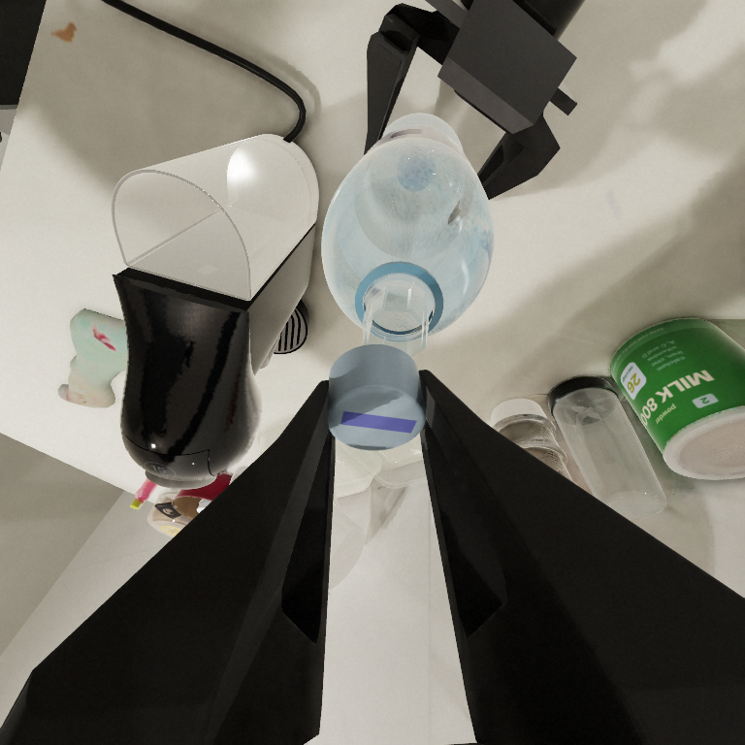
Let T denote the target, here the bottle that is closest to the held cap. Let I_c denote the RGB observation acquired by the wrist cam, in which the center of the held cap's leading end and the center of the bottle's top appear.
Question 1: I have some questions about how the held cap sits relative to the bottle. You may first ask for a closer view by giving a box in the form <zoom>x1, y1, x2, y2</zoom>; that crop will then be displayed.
<zoom>280, 280, 450, 450</zoom>
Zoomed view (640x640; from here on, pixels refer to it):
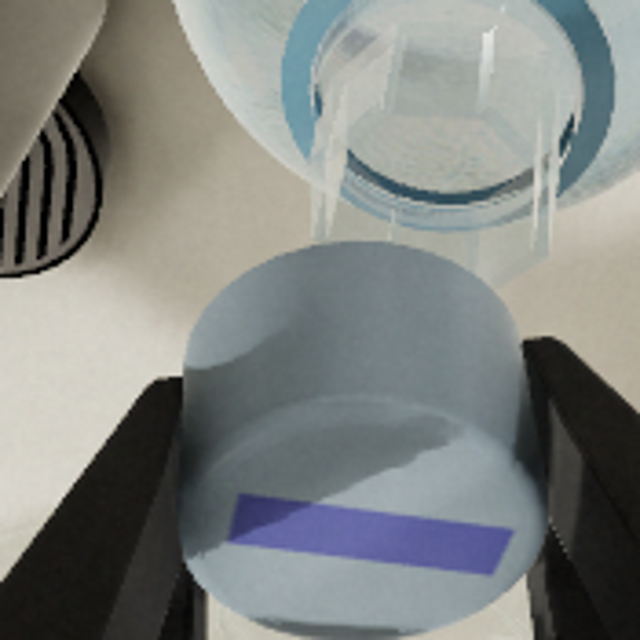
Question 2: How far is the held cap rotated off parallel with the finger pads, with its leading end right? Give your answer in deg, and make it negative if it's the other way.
0
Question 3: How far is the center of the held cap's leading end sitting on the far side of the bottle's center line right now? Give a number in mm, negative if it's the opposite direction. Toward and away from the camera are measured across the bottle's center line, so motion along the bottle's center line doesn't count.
+8.8
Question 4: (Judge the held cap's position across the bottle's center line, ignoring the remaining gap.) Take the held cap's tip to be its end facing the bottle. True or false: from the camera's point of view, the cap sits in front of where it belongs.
False
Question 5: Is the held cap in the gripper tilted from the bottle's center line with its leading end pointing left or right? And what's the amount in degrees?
left, 9 degrees
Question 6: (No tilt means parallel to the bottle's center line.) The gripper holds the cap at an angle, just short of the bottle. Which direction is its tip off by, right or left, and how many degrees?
Left, 9 degrees
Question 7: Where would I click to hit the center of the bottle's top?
(430, 208)
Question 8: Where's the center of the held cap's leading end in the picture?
(354, 378)
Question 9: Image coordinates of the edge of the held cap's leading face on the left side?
(182, 370)
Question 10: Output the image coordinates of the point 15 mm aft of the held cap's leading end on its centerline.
(362, 515)
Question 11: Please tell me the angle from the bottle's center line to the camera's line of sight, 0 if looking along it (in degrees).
36 degrees
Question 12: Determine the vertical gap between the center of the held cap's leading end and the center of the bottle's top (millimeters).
13.3 mm
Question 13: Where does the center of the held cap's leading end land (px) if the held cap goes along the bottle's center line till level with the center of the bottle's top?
(371, 279)
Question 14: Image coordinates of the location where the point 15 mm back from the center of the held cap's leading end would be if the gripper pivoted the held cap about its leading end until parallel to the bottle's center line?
(329, 516)
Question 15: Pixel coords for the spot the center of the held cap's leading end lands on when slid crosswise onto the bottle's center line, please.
(417, 307)
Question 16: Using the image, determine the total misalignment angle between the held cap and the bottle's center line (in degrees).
9 degrees
